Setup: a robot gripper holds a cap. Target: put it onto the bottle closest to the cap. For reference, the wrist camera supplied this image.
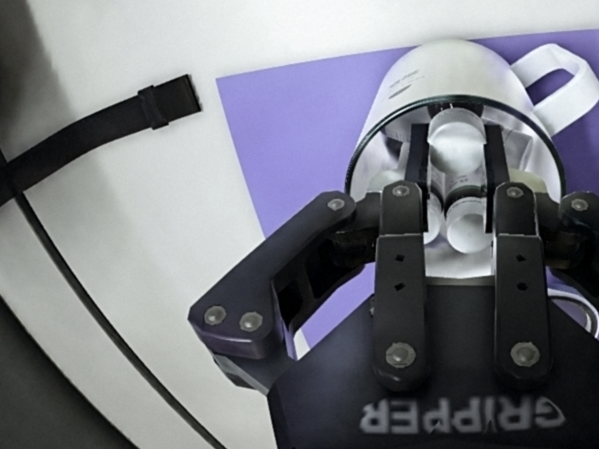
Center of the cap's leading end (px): (456, 134)
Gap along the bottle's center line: 0.011 m
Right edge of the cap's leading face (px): (485, 132)

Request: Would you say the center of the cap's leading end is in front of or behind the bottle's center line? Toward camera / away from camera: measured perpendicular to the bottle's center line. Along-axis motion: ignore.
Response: Behind

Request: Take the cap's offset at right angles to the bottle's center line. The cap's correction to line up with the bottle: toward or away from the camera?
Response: Toward
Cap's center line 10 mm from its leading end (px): (456, 145)
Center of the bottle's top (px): (456, 112)
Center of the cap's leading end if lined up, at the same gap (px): (457, 123)
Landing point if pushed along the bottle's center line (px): (455, 123)
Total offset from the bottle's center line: 0.005 m
